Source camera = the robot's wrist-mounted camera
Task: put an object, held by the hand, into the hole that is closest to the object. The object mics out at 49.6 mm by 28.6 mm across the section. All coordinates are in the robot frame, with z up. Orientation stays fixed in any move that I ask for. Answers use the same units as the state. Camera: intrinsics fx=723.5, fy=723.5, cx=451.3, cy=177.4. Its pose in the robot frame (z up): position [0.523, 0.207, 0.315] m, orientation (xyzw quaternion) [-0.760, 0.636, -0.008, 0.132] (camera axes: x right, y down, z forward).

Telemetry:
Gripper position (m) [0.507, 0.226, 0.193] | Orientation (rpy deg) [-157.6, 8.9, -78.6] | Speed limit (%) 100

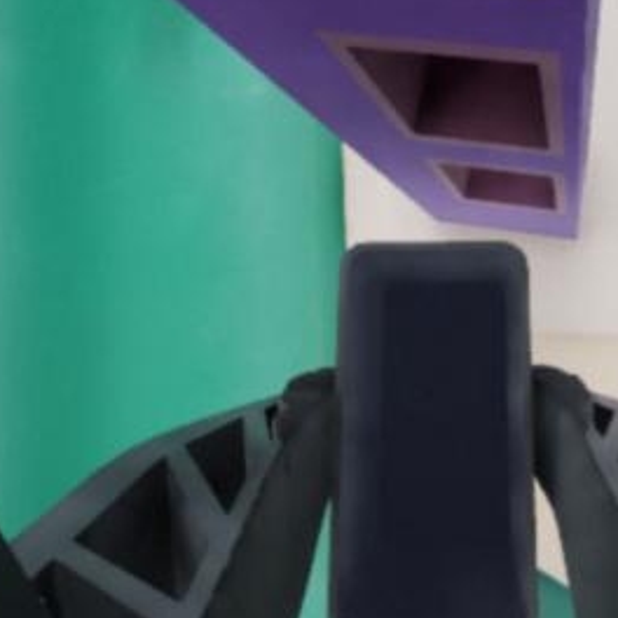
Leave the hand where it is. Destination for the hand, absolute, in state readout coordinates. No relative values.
[0.507, 0.226, 0.193]

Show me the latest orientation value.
[-157.6, 8.9, -78.6]
